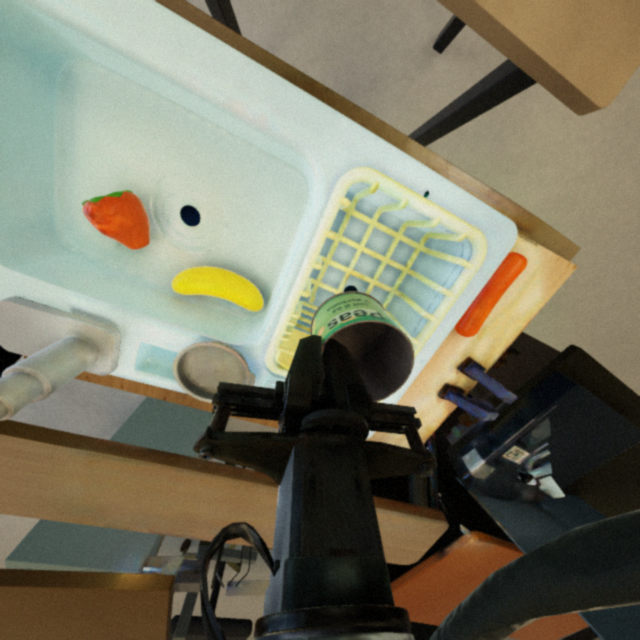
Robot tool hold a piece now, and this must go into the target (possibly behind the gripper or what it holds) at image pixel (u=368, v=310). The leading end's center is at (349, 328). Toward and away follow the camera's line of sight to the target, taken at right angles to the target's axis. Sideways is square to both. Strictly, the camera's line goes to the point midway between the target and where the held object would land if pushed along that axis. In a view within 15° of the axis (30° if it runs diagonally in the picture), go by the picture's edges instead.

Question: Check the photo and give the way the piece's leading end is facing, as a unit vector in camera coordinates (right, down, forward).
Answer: [-0.06, -0.40, 0.91]

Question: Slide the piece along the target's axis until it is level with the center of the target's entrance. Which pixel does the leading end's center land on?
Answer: (348, 327)

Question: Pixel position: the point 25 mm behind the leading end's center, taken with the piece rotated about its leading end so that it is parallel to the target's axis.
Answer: (355, 343)

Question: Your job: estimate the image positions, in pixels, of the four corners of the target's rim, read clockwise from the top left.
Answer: (354, 170), (486, 245), (377, 401), (268, 366)

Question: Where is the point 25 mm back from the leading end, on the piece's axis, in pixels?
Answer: (355, 343)

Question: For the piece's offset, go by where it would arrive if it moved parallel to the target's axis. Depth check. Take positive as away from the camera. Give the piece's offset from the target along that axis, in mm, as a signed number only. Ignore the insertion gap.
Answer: +4.9

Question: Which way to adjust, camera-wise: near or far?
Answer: Near.

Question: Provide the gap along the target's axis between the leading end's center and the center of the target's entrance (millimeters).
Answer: 3.1 mm
